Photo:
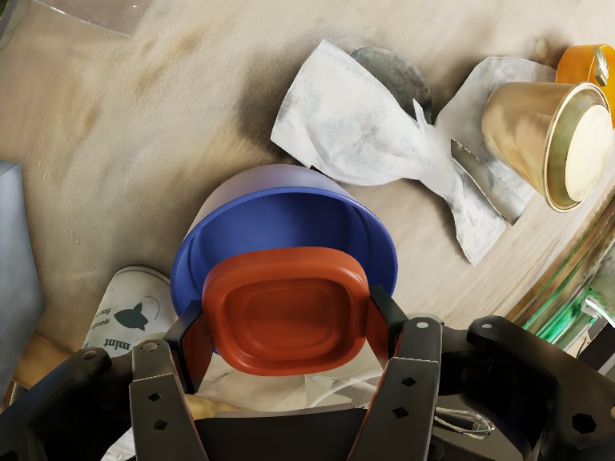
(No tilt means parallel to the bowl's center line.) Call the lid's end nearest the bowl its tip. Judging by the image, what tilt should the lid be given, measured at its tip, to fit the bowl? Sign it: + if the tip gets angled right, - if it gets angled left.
-6°

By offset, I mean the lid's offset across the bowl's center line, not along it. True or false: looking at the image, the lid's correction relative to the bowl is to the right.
True

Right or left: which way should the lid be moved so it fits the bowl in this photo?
right
